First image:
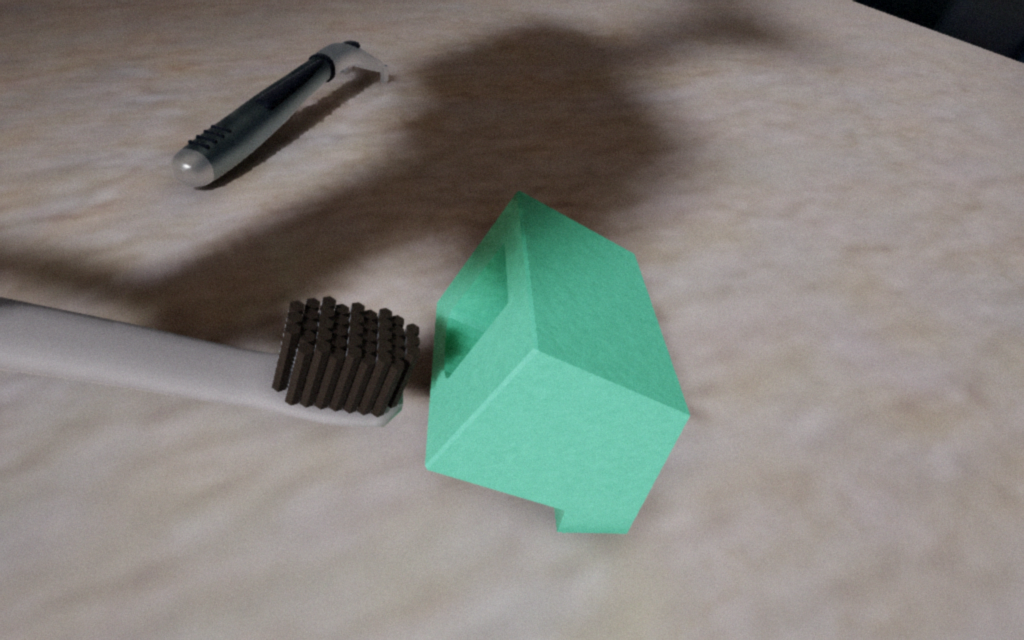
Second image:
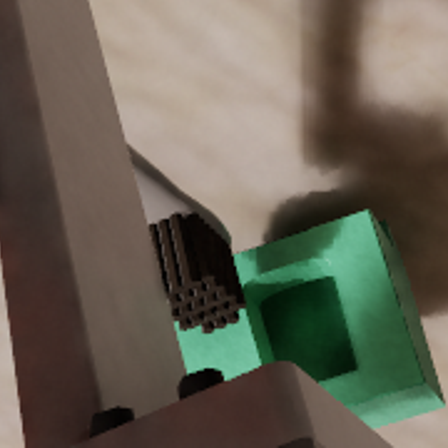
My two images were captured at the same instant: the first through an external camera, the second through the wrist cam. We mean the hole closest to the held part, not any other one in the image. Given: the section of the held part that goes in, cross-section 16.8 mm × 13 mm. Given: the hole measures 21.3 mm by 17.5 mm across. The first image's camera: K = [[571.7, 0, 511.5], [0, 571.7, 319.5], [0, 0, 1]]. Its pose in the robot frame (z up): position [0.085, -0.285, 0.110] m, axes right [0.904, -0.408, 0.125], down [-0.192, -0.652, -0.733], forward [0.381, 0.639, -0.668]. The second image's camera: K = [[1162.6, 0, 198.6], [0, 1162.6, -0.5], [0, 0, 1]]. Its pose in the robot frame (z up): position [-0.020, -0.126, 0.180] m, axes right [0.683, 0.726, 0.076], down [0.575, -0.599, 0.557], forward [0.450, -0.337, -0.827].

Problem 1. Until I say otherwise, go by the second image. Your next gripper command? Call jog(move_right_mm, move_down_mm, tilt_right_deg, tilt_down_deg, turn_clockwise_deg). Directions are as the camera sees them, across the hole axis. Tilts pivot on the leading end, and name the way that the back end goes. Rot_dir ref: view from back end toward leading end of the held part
jog(12.9, 5.7, 7, 8, 2)
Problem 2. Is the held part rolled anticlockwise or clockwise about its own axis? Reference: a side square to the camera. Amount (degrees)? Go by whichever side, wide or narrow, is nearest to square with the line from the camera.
32 degrees clockwise
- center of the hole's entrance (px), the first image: [473, 311]
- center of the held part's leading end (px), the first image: [412, 375]
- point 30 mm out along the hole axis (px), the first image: [305, 238]
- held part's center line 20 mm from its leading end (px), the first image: [284, 354]
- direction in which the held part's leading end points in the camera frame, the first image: [0.91, 0.20, 0.37]
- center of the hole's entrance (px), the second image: [297, 323]
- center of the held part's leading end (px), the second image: [217, 288]
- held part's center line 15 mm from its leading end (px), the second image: [180, 256]
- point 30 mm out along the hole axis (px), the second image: [253, 284]
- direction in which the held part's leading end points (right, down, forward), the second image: [0.42, 0.54, 0.73]
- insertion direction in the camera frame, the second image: [0.30, 0.44, 0.85]
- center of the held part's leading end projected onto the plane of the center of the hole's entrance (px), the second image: [227, 296]
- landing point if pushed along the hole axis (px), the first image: [448, 388]
